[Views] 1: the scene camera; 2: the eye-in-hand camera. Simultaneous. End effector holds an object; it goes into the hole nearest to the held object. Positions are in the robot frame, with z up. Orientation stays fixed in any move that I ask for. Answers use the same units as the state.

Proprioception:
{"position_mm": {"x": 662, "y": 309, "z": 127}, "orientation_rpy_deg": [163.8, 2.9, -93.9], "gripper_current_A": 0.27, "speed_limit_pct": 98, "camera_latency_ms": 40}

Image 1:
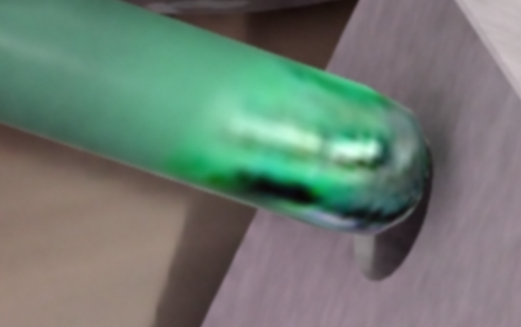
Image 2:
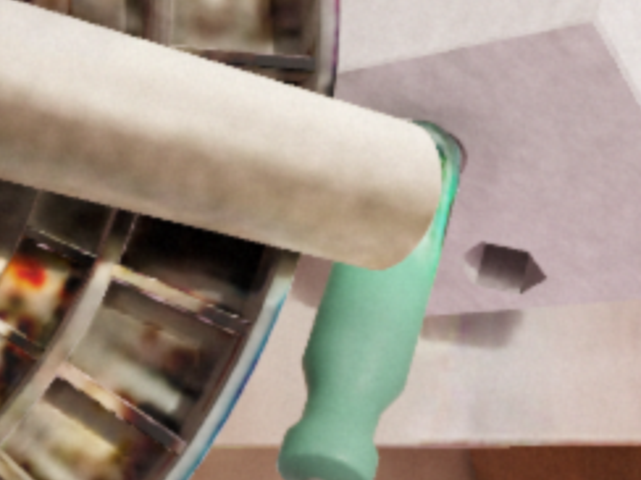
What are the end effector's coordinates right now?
{"x": 662, "y": 309, "z": 127}
